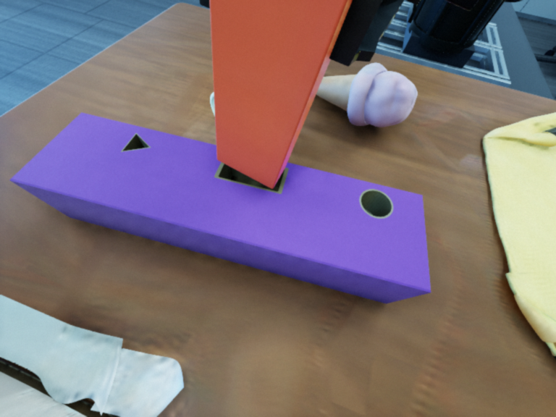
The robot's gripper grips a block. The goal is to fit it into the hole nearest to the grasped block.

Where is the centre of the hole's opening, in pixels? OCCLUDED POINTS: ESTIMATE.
(252, 172)

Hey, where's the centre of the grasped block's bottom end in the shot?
(251, 164)

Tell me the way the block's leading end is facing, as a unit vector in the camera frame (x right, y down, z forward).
[-0.21, 0.41, 0.89]

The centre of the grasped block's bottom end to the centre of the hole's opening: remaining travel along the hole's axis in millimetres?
5 mm

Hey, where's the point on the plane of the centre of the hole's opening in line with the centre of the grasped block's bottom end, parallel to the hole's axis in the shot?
(252, 171)

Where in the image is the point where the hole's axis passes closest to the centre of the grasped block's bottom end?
(252, 165)

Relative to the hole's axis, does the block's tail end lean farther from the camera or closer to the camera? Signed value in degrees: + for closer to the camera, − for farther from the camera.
5

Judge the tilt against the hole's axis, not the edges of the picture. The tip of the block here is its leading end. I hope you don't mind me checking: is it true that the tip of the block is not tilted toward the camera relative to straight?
Yes

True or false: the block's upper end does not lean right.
false

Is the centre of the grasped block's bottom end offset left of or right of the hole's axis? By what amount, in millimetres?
0 mm

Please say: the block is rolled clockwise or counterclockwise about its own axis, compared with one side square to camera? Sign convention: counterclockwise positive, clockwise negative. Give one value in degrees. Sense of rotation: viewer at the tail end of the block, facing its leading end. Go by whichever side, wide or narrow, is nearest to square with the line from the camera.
-20

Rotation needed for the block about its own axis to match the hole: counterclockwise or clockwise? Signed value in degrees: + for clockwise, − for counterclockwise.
-11
